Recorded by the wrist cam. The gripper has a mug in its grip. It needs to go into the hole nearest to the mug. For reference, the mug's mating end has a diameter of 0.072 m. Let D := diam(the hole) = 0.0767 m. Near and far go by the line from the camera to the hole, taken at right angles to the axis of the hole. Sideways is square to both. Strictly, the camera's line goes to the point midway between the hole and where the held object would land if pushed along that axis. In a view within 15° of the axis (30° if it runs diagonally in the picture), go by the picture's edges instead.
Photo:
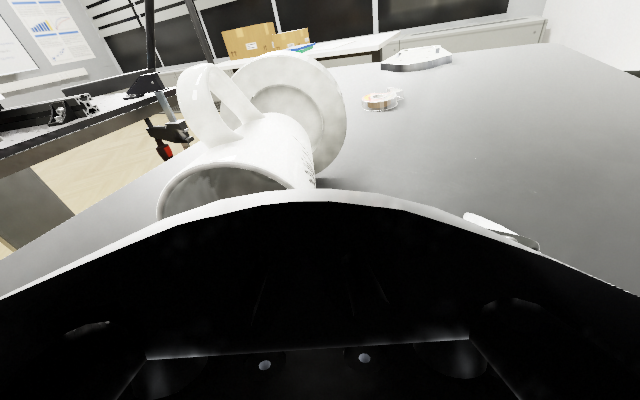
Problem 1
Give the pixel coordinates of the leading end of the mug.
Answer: x=275, y=149

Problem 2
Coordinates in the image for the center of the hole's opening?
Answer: x=283, y=127

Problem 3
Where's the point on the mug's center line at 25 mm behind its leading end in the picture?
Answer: x=271, y=159

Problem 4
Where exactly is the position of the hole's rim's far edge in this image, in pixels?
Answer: x=270, y=159

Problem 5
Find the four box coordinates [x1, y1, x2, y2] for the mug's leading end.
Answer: [239, 112, 311, 180]

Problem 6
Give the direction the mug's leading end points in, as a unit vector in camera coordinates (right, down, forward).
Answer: [0.00, -0.53, 0.85]

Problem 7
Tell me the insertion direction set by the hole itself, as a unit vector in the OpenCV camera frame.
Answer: [0.03, -0.59, 0.81]

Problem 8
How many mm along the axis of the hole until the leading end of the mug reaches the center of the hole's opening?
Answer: Can't tell exactly from this far: roughly 5 to 31 mm. A closer look would settle it.

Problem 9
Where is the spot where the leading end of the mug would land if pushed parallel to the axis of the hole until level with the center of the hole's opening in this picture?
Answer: x=277, y=143

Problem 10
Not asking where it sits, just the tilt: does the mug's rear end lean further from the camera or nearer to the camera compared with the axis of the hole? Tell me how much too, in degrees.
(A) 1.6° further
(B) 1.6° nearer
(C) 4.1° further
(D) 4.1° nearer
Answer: D

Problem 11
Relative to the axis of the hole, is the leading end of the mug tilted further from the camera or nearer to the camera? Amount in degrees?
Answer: 4.1° further

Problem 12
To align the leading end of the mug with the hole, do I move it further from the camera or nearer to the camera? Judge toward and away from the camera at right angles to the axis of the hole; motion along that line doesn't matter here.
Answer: Nearer

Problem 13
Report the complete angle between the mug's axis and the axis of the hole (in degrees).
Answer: 4.1
